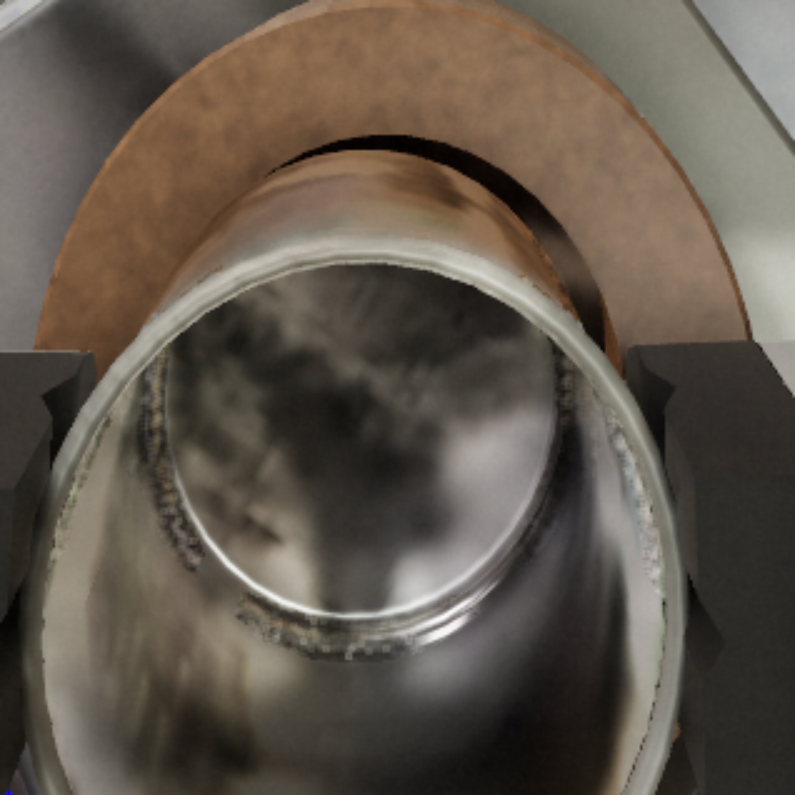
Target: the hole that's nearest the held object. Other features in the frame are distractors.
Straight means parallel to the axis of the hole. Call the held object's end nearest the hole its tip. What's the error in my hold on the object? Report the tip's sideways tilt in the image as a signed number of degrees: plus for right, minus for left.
-7°

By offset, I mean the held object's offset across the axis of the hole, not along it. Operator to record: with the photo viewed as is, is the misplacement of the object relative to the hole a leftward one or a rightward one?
Leftward

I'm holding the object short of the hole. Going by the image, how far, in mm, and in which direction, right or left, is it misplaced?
2.5 mm, left

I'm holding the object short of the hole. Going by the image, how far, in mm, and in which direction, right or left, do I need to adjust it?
2.5 mm, right

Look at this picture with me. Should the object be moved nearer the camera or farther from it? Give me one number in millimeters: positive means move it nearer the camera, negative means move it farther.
-2.0 mm

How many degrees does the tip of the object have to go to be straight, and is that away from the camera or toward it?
5°, away from the camera

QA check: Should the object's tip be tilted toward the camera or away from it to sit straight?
The tip should be tilted 5° away from the camera.

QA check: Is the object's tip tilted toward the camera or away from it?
The tip is tilted 5° toward the camera.
